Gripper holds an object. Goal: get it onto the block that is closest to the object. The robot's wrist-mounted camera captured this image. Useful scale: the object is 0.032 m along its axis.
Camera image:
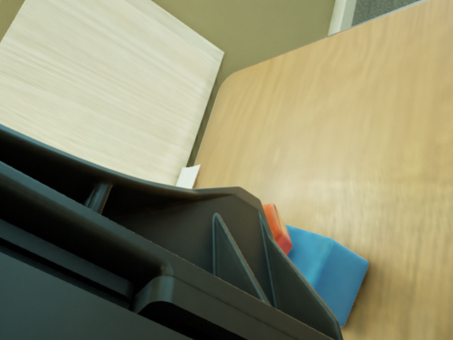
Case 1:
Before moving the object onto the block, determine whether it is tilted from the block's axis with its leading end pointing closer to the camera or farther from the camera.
Closer
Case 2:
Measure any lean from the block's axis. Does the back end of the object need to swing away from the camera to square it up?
No
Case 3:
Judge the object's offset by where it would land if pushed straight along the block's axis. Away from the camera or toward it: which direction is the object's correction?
Toward the camera.
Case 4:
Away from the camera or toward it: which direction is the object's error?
Away from the camera.
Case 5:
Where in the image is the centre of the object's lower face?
(279, 246)
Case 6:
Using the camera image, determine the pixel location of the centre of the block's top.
(290, 263)
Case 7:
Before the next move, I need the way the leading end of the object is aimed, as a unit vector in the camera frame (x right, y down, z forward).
[0.75, 0.43, 0.51]
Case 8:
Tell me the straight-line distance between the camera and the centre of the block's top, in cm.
16.8 cm
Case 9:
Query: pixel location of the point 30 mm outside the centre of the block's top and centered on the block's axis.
(241, 239)
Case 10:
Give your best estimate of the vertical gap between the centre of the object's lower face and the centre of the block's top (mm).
2
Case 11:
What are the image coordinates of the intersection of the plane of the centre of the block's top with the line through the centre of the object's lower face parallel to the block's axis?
(281, 248)
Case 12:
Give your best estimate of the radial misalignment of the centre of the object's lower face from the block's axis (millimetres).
9
